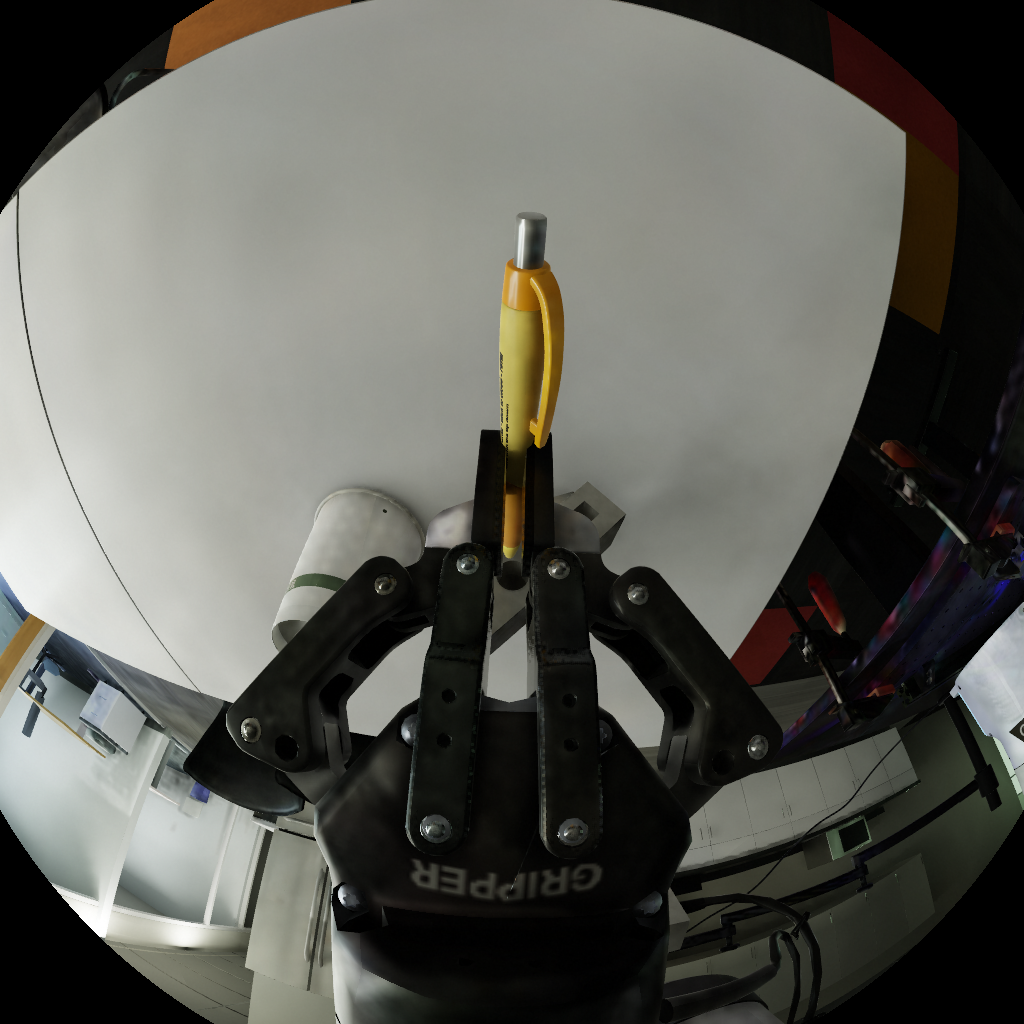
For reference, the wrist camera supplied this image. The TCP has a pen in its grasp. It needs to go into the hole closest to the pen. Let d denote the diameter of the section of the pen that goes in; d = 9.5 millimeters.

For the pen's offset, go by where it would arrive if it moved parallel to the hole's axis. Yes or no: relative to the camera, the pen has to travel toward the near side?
Yes

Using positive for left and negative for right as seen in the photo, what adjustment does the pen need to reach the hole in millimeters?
-1.7 mm

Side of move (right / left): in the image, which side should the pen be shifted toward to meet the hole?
Right

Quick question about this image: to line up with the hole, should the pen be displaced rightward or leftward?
It should be displaced rightward.
